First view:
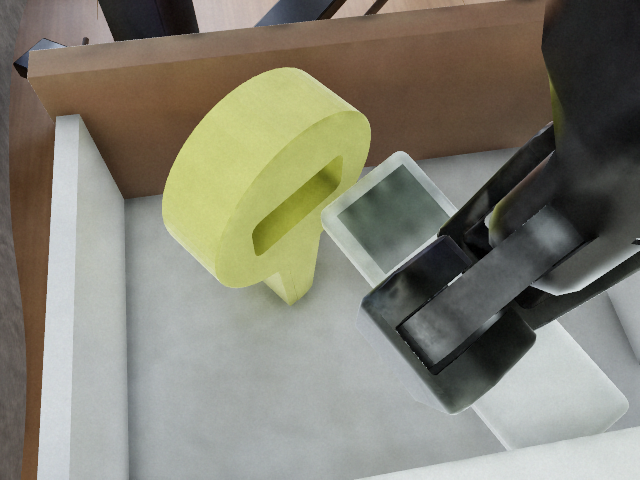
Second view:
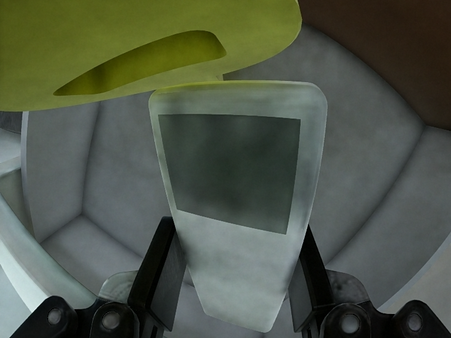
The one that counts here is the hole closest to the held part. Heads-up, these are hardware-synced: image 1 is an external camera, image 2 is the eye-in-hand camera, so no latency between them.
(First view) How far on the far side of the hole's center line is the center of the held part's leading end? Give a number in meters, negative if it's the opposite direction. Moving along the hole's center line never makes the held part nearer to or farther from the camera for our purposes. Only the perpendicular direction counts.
0.0138

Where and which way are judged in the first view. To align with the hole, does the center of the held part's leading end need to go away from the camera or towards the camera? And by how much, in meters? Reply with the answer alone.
Towards, 0.0138 m

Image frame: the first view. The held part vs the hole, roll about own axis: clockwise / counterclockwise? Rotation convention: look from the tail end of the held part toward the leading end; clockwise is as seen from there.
Counterclockwise

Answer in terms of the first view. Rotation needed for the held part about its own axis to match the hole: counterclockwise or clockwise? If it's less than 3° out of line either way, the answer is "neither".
Clockwise

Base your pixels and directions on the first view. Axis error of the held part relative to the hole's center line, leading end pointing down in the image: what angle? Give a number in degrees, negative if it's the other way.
-10

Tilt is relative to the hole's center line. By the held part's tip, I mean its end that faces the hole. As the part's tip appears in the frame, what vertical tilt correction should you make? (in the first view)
Tip tilted down

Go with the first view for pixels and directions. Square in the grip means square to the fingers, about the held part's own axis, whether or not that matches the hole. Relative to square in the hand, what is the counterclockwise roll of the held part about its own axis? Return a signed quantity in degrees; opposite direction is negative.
20

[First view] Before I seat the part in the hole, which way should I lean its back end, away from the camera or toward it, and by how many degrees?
Toward the camera, by 6 degrees.

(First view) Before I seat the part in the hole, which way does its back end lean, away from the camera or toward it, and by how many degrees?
Away from the camera, by 6 degrees.

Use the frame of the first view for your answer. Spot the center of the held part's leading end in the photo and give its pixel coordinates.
(358, 185)

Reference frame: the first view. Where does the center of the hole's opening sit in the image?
(299, 205)

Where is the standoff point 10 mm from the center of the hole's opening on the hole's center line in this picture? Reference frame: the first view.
(318, 221)

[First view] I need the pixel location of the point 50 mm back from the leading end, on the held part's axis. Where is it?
(444, 284)

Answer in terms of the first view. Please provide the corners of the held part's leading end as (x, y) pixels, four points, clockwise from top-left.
(317, 211), (400, 146), (396, 161), (319, 221)

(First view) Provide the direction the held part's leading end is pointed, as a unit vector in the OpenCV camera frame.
[-0.62, -0.76, 0.19]

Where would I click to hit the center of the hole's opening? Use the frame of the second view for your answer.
(132, 69)

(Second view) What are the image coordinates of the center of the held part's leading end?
(233, 81)

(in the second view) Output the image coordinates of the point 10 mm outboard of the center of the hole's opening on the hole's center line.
(137, 107)

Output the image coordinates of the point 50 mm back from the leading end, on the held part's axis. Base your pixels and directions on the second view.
(239, 238)

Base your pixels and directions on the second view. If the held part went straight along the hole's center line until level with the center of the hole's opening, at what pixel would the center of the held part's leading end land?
(228, 48)

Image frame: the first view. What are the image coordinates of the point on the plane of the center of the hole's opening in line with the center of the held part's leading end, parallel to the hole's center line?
(343, 172)

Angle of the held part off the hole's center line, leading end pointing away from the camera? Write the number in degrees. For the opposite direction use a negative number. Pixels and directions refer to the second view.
-12

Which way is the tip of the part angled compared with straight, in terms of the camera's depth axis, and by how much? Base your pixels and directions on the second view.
Toward the camera, 12°
